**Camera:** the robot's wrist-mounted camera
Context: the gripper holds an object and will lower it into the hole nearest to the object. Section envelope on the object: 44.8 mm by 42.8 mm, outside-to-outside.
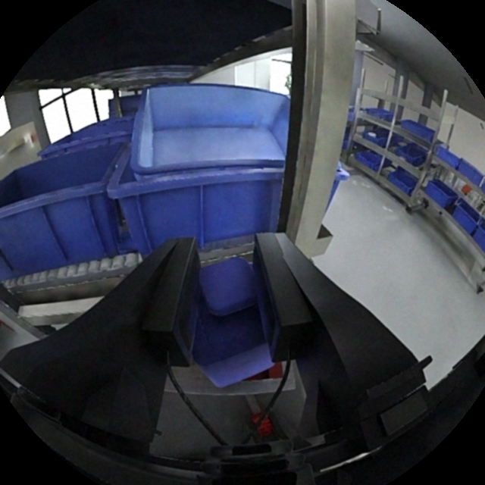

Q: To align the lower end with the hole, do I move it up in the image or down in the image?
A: Up
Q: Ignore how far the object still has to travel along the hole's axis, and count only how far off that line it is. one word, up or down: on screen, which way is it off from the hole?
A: down
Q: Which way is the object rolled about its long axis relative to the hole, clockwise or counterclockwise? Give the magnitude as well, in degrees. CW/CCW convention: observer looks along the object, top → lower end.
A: Counterclockwise, 21.2 degrees
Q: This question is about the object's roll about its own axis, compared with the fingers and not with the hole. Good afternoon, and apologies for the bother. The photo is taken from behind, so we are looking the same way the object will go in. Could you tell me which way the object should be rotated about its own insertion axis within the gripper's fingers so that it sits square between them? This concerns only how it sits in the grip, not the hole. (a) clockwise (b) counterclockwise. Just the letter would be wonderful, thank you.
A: a
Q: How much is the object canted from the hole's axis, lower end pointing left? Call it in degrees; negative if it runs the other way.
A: 0.1
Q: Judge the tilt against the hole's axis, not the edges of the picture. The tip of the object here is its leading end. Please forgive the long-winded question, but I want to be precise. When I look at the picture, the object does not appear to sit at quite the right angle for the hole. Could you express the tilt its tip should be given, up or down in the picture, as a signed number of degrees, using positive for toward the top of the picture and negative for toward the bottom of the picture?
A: +5.2°
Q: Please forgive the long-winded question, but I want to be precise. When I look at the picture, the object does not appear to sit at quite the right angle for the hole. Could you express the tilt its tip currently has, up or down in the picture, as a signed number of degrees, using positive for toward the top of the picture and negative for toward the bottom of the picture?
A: -5.2°
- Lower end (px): (235, 352)
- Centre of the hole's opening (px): (248, 351)
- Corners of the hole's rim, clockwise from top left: (217, 325), (276, 322), (283, 377), (216, 381)
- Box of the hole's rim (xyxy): [216, 322, 283, 381]
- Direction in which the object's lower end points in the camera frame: [0.00, 0.76, 0.64]
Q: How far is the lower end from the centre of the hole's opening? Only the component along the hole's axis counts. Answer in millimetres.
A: Hard to tell from nearly end-on: roughly 0 to 13 mm. A look from the side would settle it.
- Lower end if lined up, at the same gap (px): (248, 350)
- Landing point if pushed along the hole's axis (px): (235, 353)
